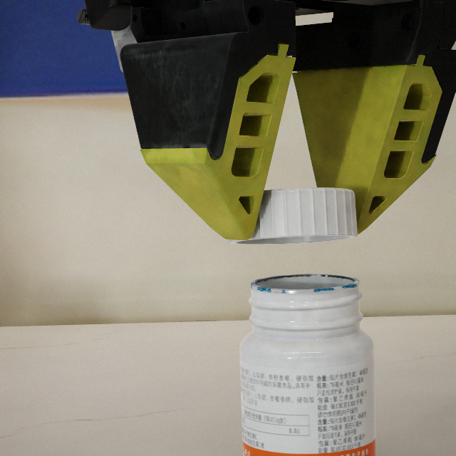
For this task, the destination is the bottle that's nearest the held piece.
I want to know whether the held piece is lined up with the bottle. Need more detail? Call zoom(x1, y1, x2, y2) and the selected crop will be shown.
zoom(160, 150, 410, 400)
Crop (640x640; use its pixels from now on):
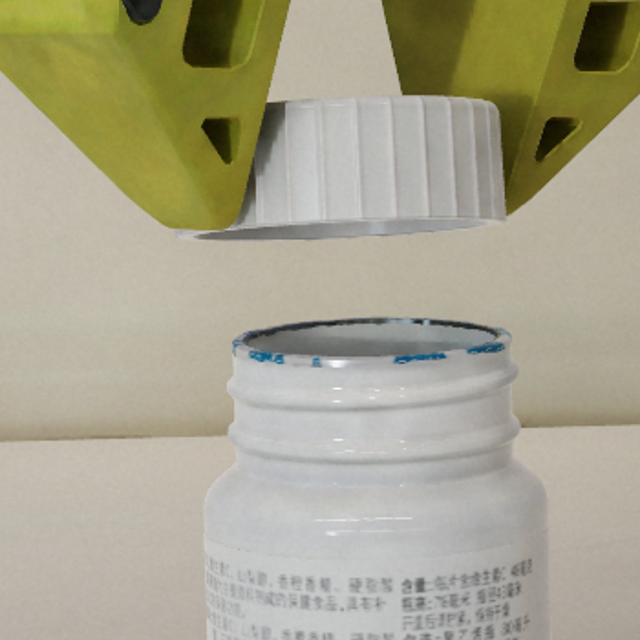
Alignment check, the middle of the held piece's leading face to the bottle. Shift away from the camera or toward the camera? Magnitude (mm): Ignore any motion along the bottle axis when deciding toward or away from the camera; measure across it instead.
4.7 mm toward
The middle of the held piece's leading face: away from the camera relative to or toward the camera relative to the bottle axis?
Away
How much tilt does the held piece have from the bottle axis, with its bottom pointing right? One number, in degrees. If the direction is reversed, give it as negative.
1
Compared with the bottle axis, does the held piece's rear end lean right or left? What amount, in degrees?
1° left
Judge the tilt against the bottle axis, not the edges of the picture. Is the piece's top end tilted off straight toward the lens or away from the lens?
Away from the lens, 10 degrees.
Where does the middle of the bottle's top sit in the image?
[371, 336]
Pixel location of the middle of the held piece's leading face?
[340, 230]
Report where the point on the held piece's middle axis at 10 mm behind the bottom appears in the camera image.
[336, 152]
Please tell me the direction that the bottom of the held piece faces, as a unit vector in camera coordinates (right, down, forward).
[0.05, 1.00, -0.06]
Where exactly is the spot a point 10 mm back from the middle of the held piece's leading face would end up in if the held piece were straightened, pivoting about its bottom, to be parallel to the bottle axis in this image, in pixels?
[338, 152]
